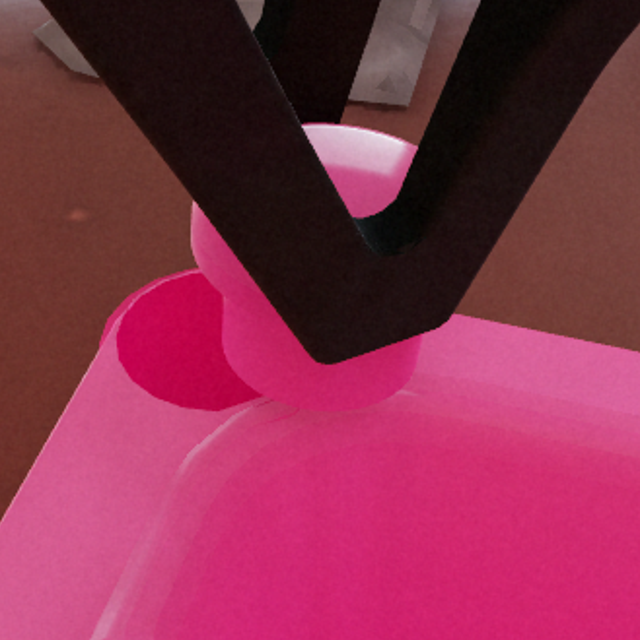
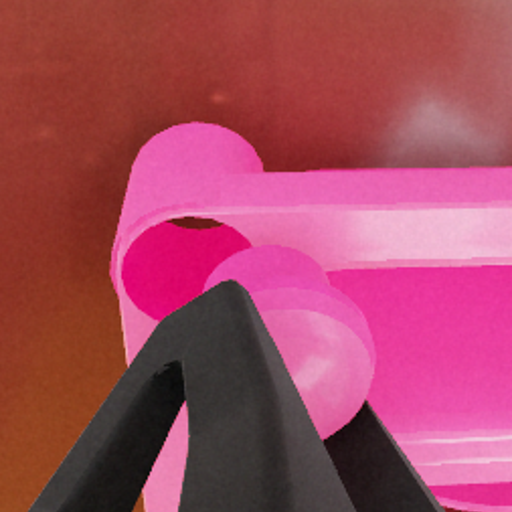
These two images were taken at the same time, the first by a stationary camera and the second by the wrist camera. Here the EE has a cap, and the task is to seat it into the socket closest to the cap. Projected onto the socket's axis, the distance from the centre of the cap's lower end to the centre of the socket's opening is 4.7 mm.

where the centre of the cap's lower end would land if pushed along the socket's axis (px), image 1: (319, 373)
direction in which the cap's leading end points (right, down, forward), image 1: [-0.12, 0.71, 0.69]
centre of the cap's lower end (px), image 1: (320, 343)

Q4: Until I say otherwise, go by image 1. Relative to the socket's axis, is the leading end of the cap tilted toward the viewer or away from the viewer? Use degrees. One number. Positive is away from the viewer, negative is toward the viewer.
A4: -2

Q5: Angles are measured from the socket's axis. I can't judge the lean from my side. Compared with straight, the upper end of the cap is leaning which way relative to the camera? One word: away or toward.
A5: away
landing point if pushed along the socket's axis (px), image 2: (265, 282)
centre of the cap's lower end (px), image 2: (266, 300)

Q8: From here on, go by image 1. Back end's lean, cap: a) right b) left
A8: a

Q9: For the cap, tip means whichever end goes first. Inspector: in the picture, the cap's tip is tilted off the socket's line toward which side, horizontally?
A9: Left

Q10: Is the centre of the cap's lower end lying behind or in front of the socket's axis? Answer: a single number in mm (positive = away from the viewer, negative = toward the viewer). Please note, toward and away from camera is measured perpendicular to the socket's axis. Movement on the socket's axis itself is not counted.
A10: -5.9
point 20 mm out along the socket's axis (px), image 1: (214, 200)
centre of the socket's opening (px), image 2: (191, 274)
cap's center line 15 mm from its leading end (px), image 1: (334, 235)
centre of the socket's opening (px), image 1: (219, 337)
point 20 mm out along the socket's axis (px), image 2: (185, 358)

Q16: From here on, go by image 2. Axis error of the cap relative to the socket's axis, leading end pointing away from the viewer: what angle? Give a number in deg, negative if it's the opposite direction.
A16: 3
